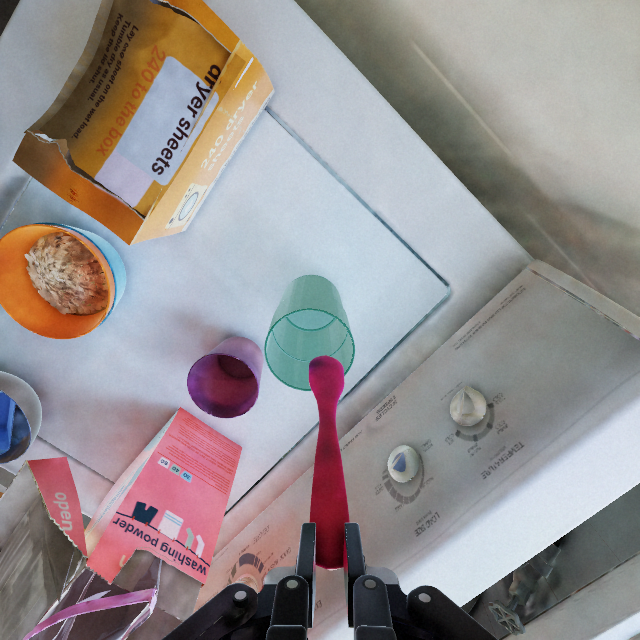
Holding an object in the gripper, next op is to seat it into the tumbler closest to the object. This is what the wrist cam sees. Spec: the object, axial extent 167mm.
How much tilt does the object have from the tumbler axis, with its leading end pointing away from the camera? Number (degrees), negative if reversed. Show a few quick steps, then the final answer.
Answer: If it were straight, the object would be seen about 26° from end-on
It's seen about 34° from end-on
Its tail end leans 34 - 26 = 8° farther from the camera, so its leading end points closer to the camera
Final answer: -8
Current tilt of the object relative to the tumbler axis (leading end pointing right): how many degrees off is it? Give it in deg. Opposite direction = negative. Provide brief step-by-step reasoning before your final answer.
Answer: Leading end at (326, 356)
50 mm back along its center line: (327, 396)
If it were straight, that would be at (327, 387)
The difference has a component of 0.7 px left
At about 1.41 px/mm, that's 0.7 / 1.41 = 0.5 mm
Its tail end leans asin(0.5 / 50) = 1° that way, so its leading end points right
Final answer: 1
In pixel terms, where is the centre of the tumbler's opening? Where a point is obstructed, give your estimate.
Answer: (309, 351)
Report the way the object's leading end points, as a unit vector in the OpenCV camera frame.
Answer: [0.00, -0.48, 0.88]
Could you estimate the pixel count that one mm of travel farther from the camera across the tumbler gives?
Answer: 1.1
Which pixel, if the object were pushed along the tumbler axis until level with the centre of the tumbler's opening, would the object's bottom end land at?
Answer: (325, 351)
